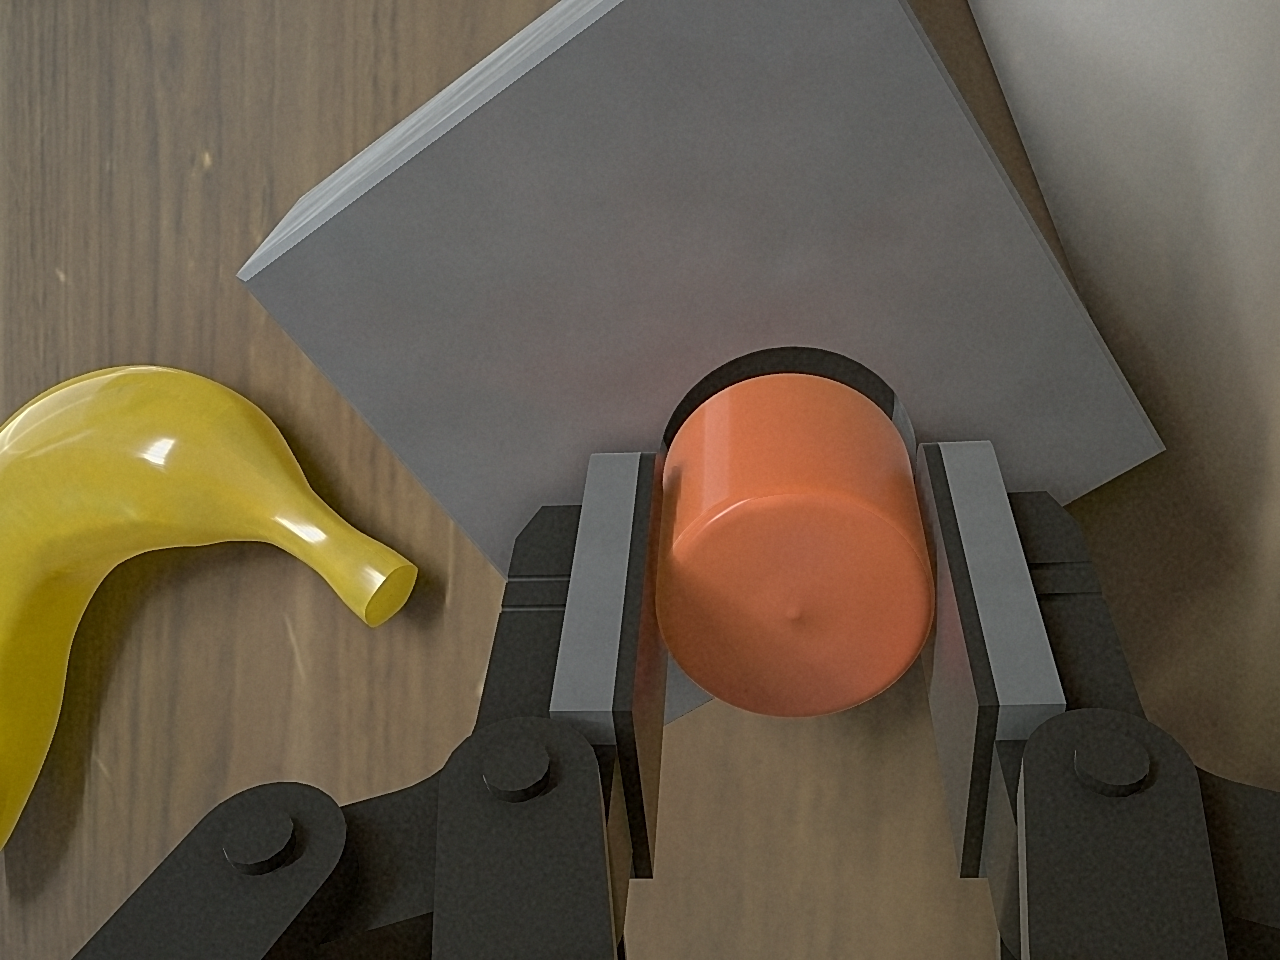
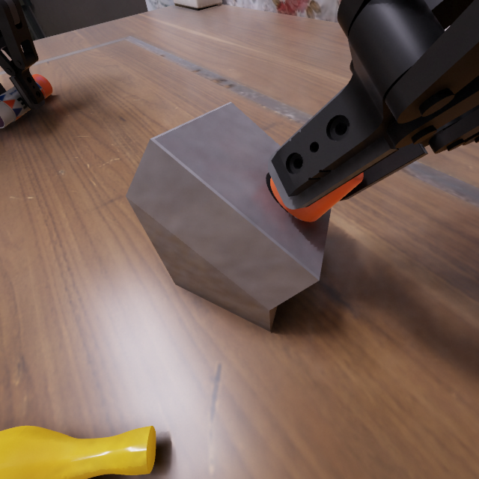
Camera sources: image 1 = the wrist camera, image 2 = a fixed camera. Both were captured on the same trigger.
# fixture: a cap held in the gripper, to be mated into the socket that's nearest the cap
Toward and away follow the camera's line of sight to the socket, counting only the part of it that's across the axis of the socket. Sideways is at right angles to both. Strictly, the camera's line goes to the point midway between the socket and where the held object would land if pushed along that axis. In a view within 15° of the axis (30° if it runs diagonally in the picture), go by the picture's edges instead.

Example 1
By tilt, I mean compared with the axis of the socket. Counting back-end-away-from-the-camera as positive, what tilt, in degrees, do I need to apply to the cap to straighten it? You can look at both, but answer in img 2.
3 degrees

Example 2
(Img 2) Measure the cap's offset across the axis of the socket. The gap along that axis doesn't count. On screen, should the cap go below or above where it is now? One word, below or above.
above
